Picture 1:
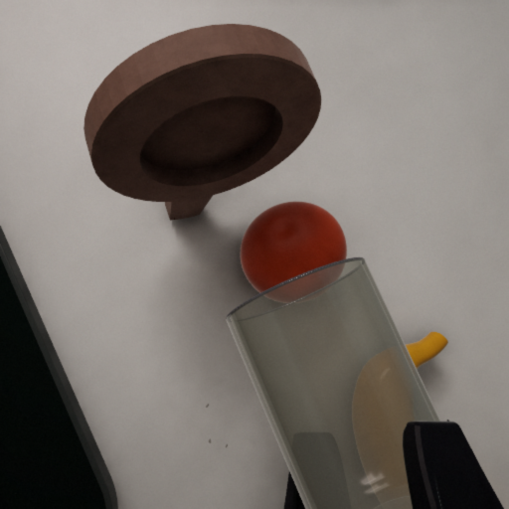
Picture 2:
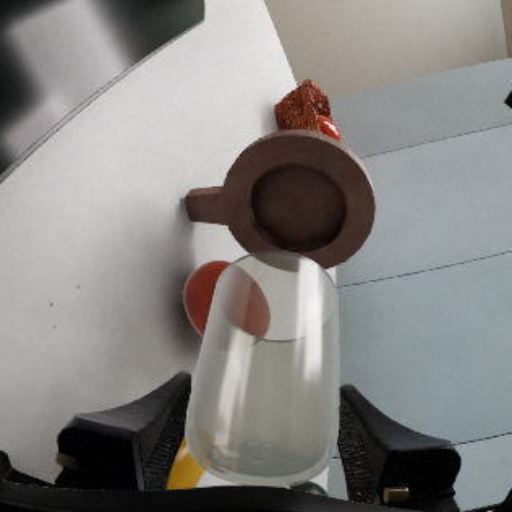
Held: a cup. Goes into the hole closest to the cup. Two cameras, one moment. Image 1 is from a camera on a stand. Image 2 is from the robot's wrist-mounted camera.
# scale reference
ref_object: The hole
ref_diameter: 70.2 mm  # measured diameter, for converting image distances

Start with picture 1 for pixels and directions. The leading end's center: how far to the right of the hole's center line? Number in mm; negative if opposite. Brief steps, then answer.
Leading end at (294, 290), hole at (214, 149)
Gap along the axis ≈ 76.1 mm
Pushed straight in, it lands at (241, 148)
Its miss has a component of 25.3 px to the right
Scale that way ≈ 2.03 px/mm
Offset = 25.3 / 2.03 = 12.5 mm
=> 12.5
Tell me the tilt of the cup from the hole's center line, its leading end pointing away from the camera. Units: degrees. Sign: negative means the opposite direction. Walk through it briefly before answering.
If it were straight, the cup would be seen about 87° from end-on
It's seen about 81° from end-on
Its rear end leans 87 - 81 = 6° nearer to the camera, so its leading end points further from the camera
=> 6
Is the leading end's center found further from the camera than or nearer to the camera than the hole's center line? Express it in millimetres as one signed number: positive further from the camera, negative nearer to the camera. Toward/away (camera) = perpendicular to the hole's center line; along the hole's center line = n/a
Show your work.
Picture 1: leading end at (294, 290), hole at (214, 149)
Picture 2: leading end at (276, 300), hole at (296, 210)
Let g be the gap along the axis, d the offset away from picture 1's camera, and s the offset to the right in picture 1
s ≈ 12.5 mm
In picture 1 it looks 70.4 mm out along the axis: 0.87 g + 0.49 d - 0.02 s = 70.4
In picture 2 it looks 2.4 mm across the axis (right is positive): -0.72 d + 0.7 s = 2.4
Solving: g = 76.2 mm, d = 8.8 mm
=> 8.8
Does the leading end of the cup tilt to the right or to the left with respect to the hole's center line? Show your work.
Leading end at (294, 290)
50 mm back along its center line: (343, 399)
If it were straight, that would be at (335, 399)
The difference has a component of 6.3 px to the right
At about 2.35 px/mm, that's 6.3 / 2.35 = 2.7 mm
Its rear end leans asin(2.7 / 50) = 3° that way, so its leading end points to the left
=> Left
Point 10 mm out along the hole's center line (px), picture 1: (220, 167)
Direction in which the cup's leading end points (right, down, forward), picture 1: [-0.37, -0.88, 0.29]
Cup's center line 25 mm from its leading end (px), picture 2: (272, 333)
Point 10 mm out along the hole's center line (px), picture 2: (294, 217)
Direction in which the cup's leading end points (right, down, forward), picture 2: [0.08, -0.47, 0.88]
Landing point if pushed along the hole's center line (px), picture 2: (294, 229)
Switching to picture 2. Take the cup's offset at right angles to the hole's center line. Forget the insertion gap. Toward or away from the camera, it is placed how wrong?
Too far away from the camera
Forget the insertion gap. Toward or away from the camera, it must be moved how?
Toward the camera
